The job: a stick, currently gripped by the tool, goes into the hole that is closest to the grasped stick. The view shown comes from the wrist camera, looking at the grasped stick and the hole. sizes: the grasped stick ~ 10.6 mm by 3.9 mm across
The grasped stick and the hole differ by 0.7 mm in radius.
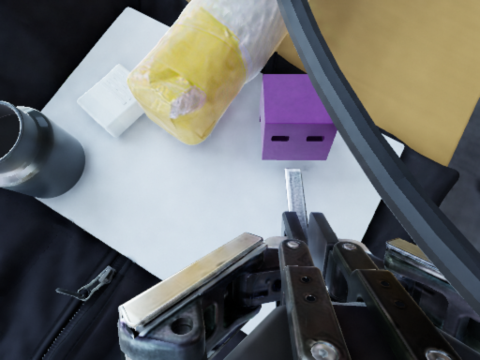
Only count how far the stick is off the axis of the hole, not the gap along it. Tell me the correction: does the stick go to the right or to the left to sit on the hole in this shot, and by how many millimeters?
To the left, 6.4 millimeters

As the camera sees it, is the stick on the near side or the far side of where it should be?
the far side

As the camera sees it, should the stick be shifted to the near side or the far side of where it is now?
the near side

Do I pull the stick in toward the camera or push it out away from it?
Pull it in toward the camera, 3.8 mm.
